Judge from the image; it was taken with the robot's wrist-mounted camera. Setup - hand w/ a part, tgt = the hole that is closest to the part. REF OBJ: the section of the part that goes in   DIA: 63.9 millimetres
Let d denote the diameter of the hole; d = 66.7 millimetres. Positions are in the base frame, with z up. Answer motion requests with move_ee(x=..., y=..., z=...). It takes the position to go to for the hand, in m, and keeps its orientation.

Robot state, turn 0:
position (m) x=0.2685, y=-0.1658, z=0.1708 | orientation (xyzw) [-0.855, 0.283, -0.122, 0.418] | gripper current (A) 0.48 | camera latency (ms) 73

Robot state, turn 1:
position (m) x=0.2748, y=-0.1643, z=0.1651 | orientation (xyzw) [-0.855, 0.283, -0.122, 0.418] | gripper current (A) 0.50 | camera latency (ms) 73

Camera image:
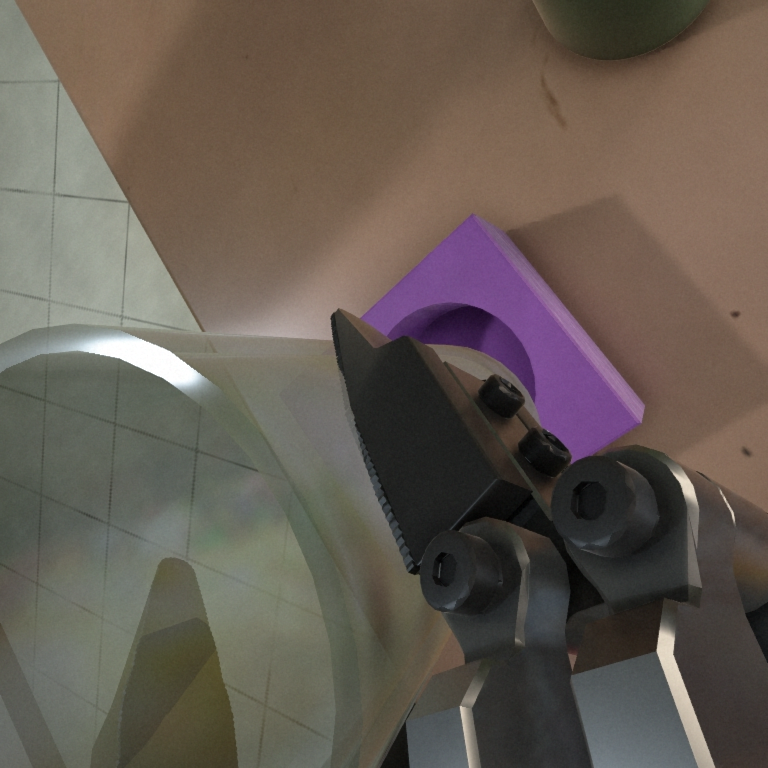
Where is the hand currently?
x=0.2748, y=-0.1643, z=0.1651
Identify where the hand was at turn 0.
x=0.2685, y=-0.1658, z=0.1708
